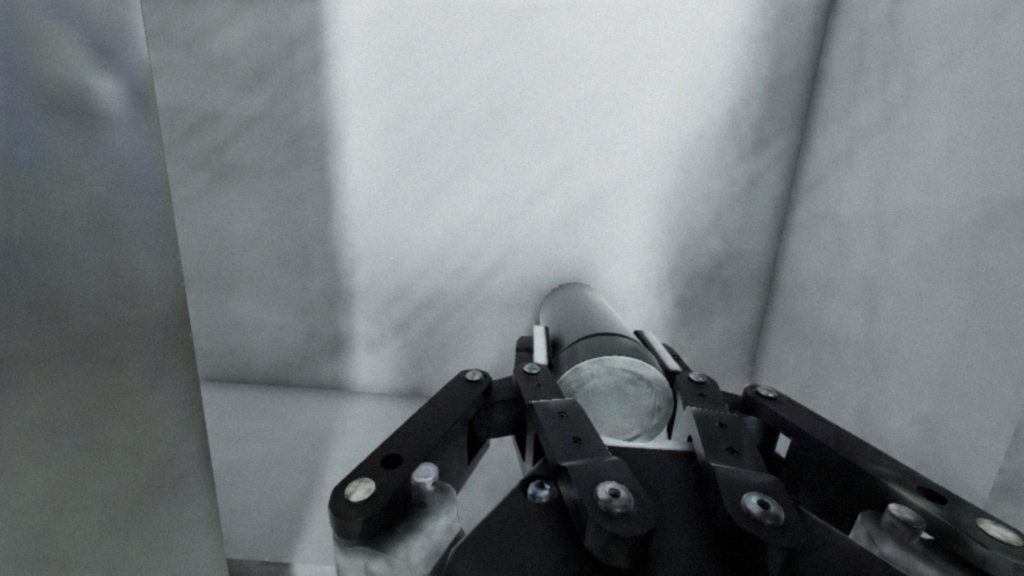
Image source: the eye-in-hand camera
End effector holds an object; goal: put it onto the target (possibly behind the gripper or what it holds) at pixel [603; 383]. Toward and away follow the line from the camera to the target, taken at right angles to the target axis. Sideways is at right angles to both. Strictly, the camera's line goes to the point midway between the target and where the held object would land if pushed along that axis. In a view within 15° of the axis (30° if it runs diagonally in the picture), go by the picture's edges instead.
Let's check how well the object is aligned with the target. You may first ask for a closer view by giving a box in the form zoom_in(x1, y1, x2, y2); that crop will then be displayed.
zoom_in(530, 260, 750, 480)
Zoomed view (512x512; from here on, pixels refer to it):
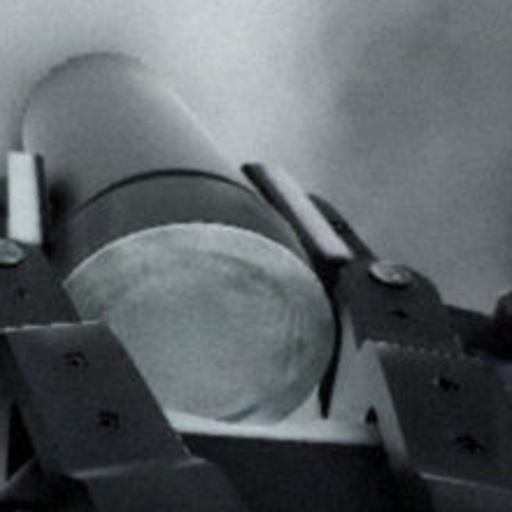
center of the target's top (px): [170, 287]
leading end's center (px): [170, 289]
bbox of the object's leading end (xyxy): [39, 176, 306, 389]
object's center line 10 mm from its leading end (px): [182, 333]
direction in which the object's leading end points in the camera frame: [0.06, -0.40, 0.92]
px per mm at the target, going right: 6.3
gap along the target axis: 4.8 mm
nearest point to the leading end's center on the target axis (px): [176, 301]
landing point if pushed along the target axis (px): [164, 275]
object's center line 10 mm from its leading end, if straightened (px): [184, 322]

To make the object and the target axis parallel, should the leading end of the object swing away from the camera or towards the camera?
away

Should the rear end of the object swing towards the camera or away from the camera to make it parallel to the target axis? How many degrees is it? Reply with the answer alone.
towards, 9°

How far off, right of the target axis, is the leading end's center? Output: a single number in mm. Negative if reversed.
-0.1

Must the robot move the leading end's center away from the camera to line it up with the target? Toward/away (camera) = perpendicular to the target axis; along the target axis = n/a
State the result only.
yes

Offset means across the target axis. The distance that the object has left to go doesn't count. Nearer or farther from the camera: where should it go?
farther
